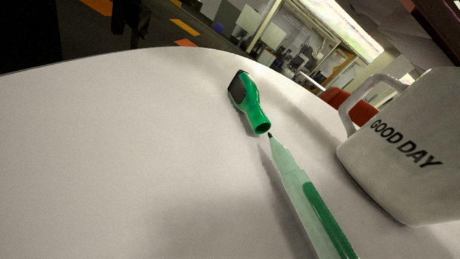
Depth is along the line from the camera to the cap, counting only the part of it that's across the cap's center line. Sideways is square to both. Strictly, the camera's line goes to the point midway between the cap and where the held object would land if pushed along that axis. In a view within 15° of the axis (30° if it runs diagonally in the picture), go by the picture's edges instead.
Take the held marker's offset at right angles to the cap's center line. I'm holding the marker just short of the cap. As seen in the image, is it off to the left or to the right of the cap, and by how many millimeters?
To the right, 1.5 mm
